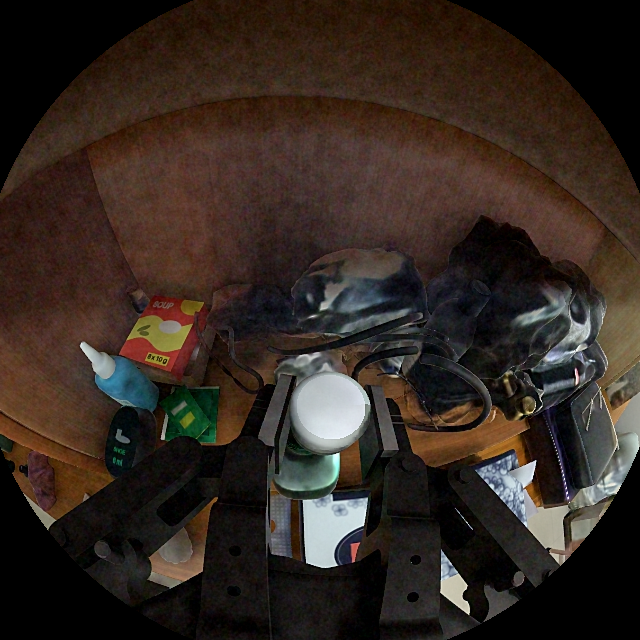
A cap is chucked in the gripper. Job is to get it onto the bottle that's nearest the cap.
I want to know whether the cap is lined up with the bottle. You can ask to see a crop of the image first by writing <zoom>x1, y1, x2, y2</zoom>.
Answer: <zoom>250, 340, 400, 490</zoom>
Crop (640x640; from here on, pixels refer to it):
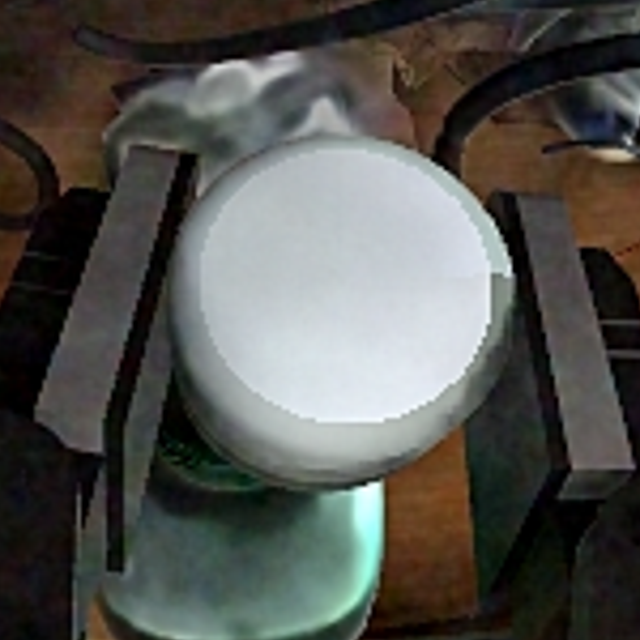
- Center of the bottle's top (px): (232, 370)
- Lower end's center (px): (319, 350)
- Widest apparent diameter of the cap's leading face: 292 px
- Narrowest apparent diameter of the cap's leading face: 272 px
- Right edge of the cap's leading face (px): (463, 350)
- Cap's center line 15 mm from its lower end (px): (335, 310)
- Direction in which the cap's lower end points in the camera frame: [-0.08, 0.63, 0.77]
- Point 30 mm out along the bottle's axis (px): (236, 290)

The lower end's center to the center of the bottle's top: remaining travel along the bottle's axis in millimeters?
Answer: Can't tell exactly from nearly end-on: roughly 1 to 14 mm. A side view would help.
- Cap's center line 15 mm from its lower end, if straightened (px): (333, 310)
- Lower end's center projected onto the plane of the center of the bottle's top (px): (312, 369)
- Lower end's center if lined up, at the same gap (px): (233, 351)
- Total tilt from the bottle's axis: 0.7 degrees
